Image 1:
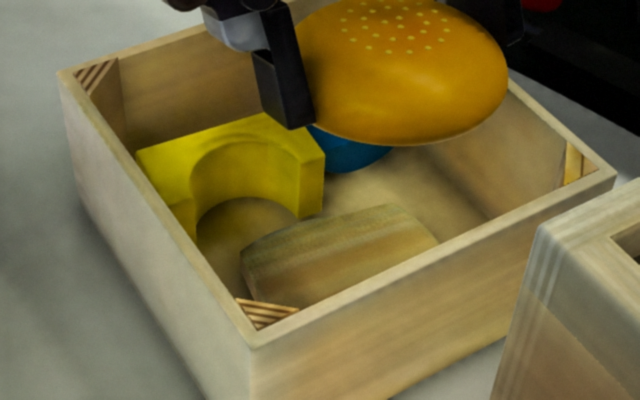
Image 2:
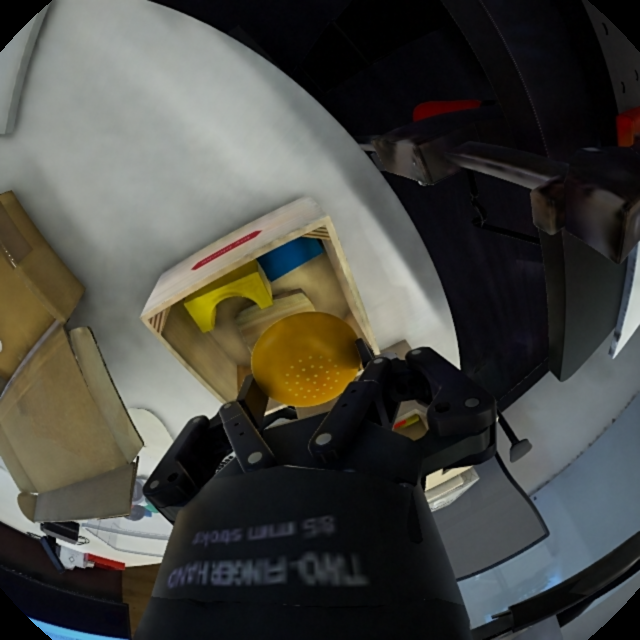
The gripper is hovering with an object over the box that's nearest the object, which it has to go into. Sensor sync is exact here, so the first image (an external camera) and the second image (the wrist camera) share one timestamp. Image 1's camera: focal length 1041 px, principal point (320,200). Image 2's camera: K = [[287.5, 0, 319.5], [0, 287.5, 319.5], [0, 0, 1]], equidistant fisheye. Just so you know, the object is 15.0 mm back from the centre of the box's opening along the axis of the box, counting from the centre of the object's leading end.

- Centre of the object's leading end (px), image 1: (390,82)
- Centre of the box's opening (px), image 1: (327,120)
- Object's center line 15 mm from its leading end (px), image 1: (393,41)
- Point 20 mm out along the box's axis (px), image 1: (330,71)
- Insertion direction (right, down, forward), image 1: [-0.04, 0.70, 0.72]
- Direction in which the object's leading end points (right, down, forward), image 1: [-0.02, 0.77, 0.63]
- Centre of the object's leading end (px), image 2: (306,358)
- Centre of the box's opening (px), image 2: (274,345)
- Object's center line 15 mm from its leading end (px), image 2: (310,372)
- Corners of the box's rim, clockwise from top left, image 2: (146,319), (325,224), (378,362), (245,420)
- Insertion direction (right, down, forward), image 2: [-0.22, -0.57, 0.79]
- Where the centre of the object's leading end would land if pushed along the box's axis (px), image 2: (302,343)
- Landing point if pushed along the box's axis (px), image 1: (386,119)
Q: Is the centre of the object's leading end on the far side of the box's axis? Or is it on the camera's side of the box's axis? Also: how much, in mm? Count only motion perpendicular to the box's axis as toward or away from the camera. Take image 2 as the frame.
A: 3.9 mm to the far side
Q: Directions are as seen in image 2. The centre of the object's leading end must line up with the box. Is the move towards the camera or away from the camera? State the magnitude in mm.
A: 3.9 mm towards
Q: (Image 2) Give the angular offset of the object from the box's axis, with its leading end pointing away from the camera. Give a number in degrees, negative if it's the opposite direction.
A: 7
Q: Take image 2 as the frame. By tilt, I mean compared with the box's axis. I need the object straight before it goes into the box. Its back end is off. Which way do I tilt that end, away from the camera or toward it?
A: Away from the camera.
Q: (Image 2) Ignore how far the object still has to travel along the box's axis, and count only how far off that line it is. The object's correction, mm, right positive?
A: -18.6 mm
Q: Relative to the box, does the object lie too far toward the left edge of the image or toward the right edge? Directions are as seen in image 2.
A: It lies too far toward the right edge.
